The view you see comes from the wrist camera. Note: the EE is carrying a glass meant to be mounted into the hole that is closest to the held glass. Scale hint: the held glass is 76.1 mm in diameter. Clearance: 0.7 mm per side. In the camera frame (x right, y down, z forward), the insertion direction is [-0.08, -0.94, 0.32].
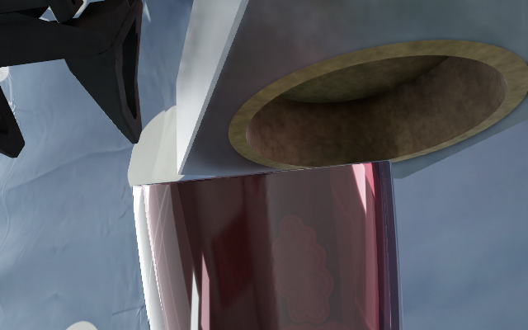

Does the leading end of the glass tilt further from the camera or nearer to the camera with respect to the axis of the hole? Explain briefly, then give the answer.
If it were straight, the glass would be seen about 72° from end-on
It's seen about 90° from end-on
Its rear end leans 90 - 72 = 18° further from the camera, so its leading end points nearer to the camera
Answer: nearer
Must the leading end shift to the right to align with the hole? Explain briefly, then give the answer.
Leading end at (261, 172), hole at (367, 127)
Gap along the axis ≈ 12.1 mm
Pushed straight in, it lands at (258, 136)
Its miss has a component of 109.5 px to the left
Scale that way ≈ 3.18 px/mm
Offset = 109.5 / 3.18 = 34.4 mm
Answer: yes
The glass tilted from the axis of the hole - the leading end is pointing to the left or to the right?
right
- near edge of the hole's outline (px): (381, 59)
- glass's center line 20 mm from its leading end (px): (268, 237)
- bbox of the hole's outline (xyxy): [245, 55, 507, 167]
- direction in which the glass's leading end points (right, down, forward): [-0.10, -0.99, 0.02]
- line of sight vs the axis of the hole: 68 deg
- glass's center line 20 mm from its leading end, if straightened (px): (267, 238)
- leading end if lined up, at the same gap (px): (374, 163)
